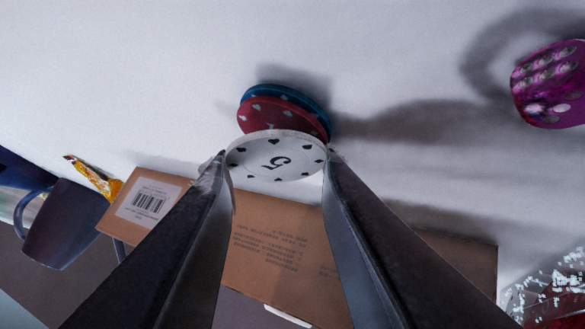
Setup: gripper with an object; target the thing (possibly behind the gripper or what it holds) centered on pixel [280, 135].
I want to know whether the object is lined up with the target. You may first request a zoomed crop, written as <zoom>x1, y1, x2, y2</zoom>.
<zoom>190, 40, 380, 230</zoom>
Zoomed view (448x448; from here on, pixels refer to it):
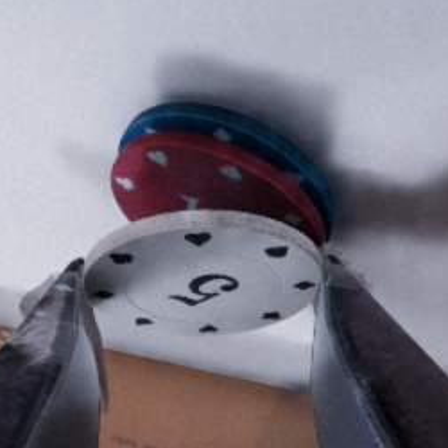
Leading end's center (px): x=204, y=274
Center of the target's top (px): x=212, y=224
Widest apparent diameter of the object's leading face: 238 px
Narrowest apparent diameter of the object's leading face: 114 px
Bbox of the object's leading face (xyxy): [83, 208, 321, 322]
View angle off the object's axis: 62°
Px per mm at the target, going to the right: 5.8
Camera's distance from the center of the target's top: 11.4 cm
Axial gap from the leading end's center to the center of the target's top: 10 mm
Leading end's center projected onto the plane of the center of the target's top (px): x=226, y=227
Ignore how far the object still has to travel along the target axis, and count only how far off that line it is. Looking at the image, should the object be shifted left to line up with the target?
Yes
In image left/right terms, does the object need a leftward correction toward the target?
Yes
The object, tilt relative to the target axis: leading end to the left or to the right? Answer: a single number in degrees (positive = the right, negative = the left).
-23
